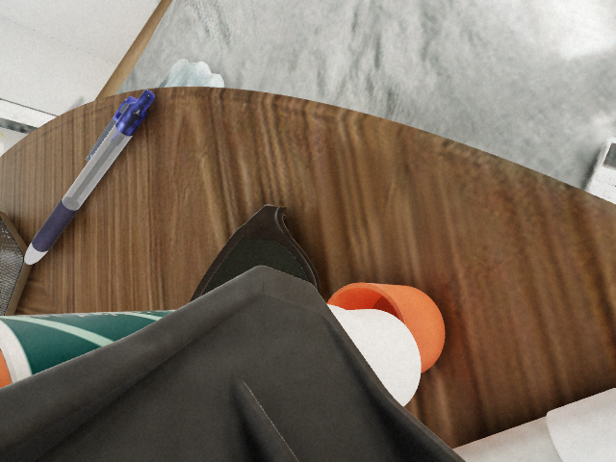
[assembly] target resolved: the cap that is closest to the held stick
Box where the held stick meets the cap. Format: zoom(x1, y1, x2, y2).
zoom(260, 192, 530, 462)
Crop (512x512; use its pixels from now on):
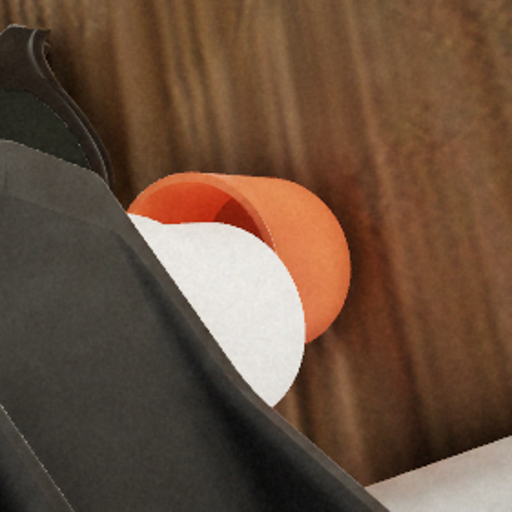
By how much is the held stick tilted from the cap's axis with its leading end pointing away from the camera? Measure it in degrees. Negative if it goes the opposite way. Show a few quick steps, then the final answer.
If it were straight, the held stick would be seen about 31° from end-on
It's seen about 30° from end-on
Its rear end leans 31 - 30 = 1° closer to the camera, so its leading end points farther from the camera
Final answer: 1
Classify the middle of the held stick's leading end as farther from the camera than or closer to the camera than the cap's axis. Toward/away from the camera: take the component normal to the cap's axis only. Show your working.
Leading end at [213, 320], cap at [189, 270]
Gap along the axis ≈ 9.2 mm
Pushed straight in, it lands at [250, 313]
Its miss has a component of 52.6 px closer to the camera
Scale that way ≈ 6.53 px/mm
Offset = 52.6 / 6.53 = 8.1 mm
Final answer: Closer
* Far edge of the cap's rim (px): [118, 282]
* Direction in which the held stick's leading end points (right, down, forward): [0.60, 0.10, 0.80]
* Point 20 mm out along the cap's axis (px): [100, 279]
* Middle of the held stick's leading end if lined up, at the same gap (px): [151, 274]
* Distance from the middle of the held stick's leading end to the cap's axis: 10.4 mm
